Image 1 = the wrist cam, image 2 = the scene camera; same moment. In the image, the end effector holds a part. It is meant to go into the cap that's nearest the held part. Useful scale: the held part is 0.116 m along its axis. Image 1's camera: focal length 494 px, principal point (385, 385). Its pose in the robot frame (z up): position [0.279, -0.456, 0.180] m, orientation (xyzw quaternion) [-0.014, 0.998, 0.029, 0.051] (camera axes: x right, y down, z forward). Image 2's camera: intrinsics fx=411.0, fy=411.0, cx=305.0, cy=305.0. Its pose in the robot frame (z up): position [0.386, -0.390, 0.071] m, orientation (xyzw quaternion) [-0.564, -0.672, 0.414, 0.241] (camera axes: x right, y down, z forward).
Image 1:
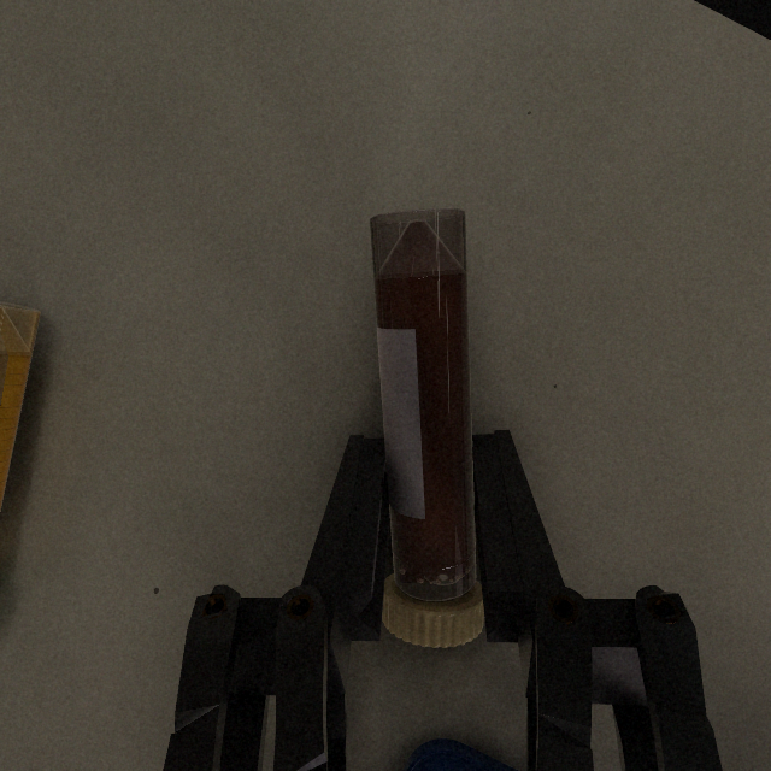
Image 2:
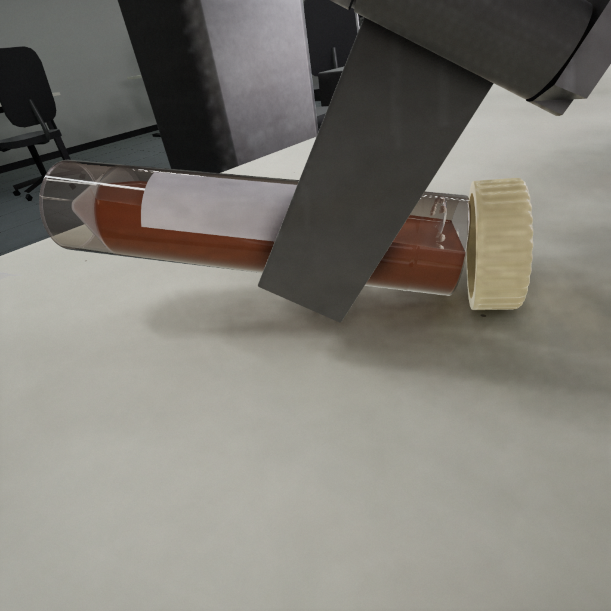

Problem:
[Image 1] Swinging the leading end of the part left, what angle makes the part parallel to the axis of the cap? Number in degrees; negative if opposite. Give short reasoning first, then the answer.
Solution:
Leading end at (435, 576)
50 mm back along its center line: (428, 435)
If it were straight, that would be at (439, 428)
The difference has a component of 11.0 px left
At about 3.12 px/mm, that's 11.0 / 3.12 = 3.5 mm
Its tail end leans asin(3.5 / 50) = 4° that way, so its leading end points right
=> 4
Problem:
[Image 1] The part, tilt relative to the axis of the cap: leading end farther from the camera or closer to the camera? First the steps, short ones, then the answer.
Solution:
If it were straight, the part would be seen about 67° from end-on
It's seen about 55° from end-on
Its tail end leans 67 - 55 = 12° closer to the camera, so its leading end points farther from the camera
=> Farther
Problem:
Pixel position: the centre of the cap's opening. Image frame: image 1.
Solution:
(433, 587)
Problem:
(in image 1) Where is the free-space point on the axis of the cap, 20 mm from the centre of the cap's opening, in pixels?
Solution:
(435, 528)
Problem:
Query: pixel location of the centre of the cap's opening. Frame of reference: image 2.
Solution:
(471, 246)
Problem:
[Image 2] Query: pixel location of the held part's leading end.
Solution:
(456, 246)
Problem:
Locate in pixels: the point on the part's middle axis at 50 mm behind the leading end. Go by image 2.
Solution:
(279, 226)
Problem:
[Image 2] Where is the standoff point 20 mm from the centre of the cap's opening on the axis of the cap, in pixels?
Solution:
(396, 249)
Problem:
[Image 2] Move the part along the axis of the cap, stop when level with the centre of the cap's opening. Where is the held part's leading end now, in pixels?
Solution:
(471, 245)
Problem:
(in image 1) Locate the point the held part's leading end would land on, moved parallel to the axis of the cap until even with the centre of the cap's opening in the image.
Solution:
(434, 587)
